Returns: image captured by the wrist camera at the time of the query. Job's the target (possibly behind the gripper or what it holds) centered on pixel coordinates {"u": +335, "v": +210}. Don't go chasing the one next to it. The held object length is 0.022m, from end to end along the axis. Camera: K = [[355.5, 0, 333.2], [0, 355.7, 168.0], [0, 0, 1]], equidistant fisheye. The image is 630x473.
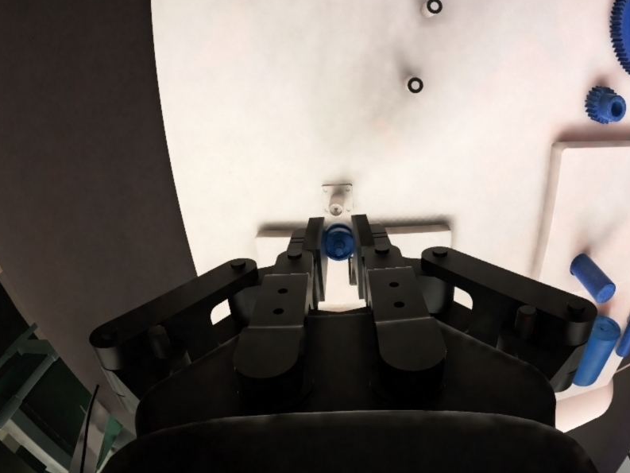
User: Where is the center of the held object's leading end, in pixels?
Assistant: (339, 236)
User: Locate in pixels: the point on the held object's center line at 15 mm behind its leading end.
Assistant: (339, 246)
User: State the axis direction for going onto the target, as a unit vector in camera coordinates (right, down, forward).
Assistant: [0.06, -0.31, 0.95]
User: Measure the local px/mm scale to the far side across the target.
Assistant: 1.7
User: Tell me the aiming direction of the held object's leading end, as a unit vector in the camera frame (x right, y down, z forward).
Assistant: [0.01, -0.08, 1.00]
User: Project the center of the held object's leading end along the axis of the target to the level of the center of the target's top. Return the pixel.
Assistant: (341, 214)
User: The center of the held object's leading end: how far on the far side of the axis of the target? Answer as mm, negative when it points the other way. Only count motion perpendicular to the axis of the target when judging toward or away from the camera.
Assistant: 1.9
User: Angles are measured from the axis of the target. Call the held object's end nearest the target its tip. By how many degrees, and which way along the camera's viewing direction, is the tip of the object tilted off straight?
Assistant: 14° away from the camera
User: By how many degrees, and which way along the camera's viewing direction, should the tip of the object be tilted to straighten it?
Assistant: 14° toward the camera
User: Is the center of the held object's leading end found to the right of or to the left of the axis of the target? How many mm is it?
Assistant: 3.2 mm right
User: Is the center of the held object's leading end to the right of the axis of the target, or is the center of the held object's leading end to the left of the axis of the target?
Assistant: right
